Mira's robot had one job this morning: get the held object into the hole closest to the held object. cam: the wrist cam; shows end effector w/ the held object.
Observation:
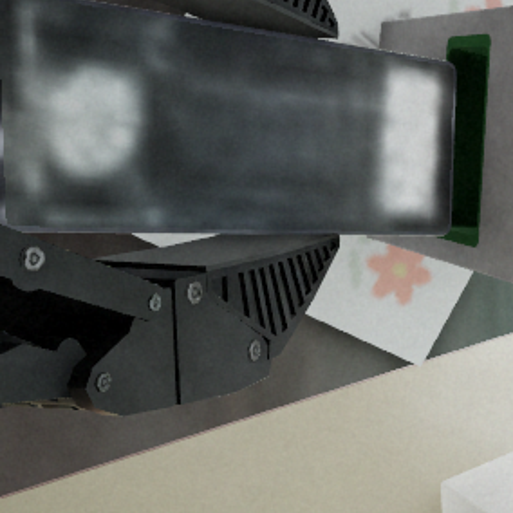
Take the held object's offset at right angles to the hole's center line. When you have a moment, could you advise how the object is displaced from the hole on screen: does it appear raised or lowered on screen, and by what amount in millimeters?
Lowered, 3.6 mm

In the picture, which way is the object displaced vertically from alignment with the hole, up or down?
Down

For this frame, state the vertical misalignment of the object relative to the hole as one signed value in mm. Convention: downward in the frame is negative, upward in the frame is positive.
-3.6 mm

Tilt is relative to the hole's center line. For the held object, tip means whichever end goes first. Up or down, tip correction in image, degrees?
Down 2°

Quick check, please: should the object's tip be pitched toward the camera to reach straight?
No

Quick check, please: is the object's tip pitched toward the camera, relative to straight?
Yes

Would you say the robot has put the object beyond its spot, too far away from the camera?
Yes
